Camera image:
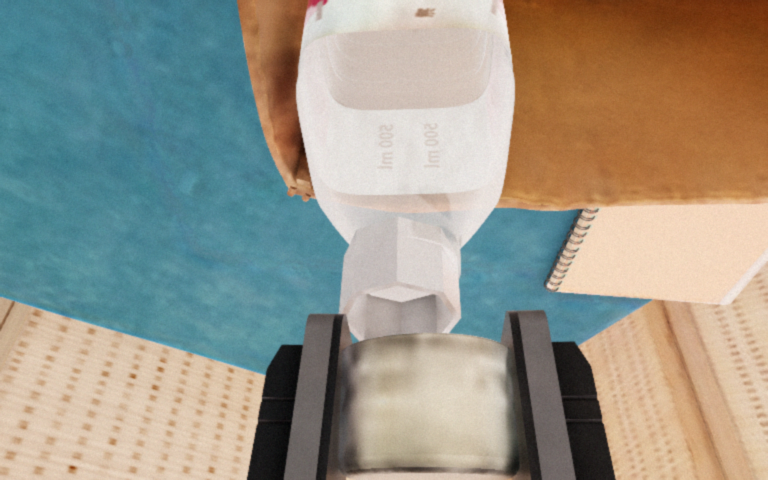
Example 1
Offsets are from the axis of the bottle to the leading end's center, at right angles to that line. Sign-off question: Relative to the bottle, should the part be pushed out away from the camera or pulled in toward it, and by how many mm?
Out away from the camera, 9 mm
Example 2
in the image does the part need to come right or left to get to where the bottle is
left
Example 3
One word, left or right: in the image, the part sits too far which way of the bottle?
right
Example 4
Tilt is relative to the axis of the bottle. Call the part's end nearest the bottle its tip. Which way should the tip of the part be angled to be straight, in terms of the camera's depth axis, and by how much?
Away from the camera, 16°
